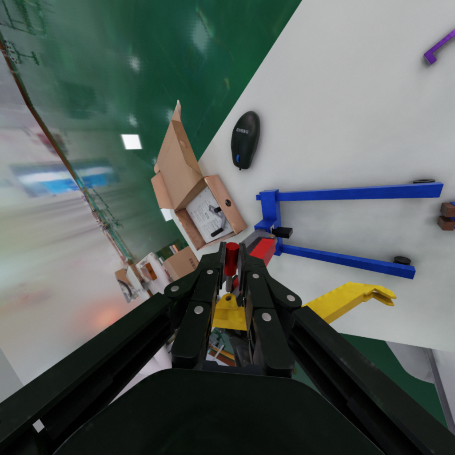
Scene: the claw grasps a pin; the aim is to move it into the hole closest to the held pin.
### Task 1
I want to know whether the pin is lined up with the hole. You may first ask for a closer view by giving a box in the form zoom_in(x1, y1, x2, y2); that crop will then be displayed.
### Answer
zoom_in(190, 240, 290, 340)
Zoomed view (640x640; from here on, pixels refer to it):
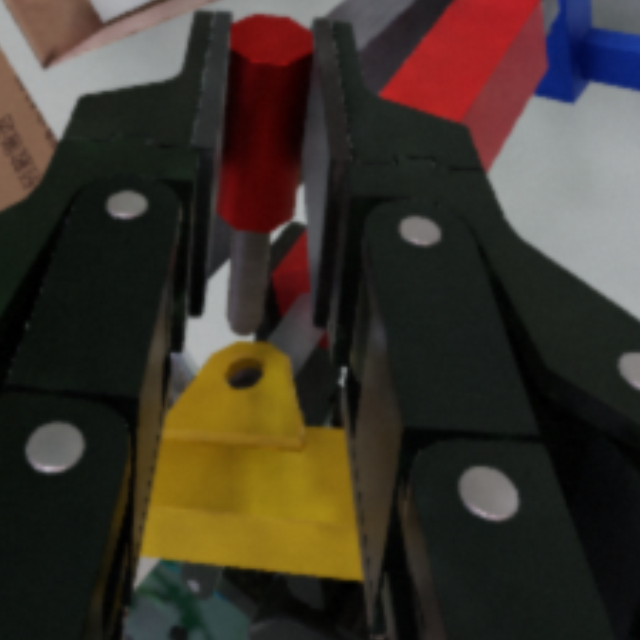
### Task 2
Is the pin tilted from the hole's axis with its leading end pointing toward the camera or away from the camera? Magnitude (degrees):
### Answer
away, 9°
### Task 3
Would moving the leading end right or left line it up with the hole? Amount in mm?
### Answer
left, 1.7 mm
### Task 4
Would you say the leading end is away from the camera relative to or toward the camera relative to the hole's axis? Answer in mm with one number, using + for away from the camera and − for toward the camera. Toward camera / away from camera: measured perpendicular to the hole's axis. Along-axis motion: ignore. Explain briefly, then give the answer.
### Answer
Leading end at (243, 325), hole at (243, 371)
Gap along the axis ≈ 11.5 mm
Pushed straight in, it lands at (256, 378)
Its miss has a component of 11.1 px toward the camera
Scale that way ≈ 4.64 px/mm
Offset = 11.1 / 4.64 = 2.4 mm
So: -2.4
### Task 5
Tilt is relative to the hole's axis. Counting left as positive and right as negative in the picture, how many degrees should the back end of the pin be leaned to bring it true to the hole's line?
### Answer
13°
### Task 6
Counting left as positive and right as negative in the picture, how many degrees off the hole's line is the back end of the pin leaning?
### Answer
-13°
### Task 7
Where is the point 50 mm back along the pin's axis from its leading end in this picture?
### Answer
(266, 73)
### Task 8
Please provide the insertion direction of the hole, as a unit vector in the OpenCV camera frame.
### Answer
[0.18, 0.92, 0.34]
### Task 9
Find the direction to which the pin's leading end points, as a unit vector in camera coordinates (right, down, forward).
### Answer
[-0.06, 0.89, 0.44]
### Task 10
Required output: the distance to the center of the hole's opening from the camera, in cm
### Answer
17.8 cm
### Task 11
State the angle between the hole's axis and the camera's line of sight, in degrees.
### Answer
45°
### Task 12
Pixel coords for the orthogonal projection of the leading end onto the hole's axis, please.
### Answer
(230, 318)
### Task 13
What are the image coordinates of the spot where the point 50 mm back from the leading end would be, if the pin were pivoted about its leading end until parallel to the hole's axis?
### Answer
(180, 58)
